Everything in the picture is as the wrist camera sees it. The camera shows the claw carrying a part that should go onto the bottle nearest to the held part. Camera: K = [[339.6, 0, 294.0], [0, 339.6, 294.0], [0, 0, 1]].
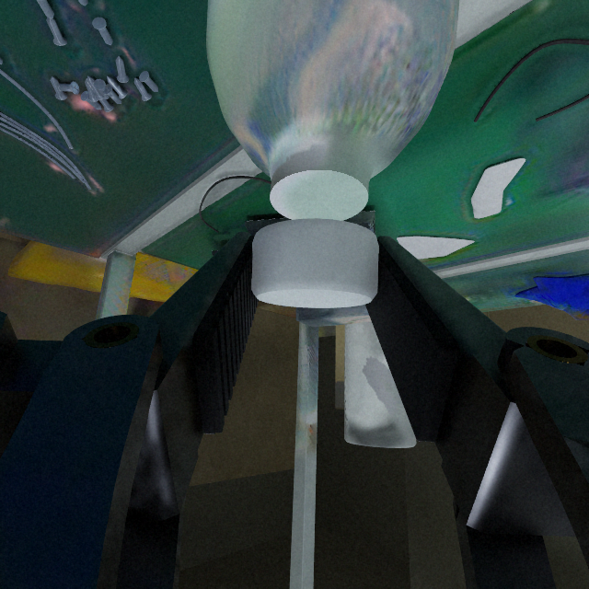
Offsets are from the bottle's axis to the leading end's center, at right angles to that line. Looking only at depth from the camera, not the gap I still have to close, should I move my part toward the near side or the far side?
Toward the far side.

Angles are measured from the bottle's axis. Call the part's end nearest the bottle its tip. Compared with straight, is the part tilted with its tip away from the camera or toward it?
It's tilted with its tip toward the camera.

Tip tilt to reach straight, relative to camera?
6° away from the camera.

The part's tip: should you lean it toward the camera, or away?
away

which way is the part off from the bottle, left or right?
left

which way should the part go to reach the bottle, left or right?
right
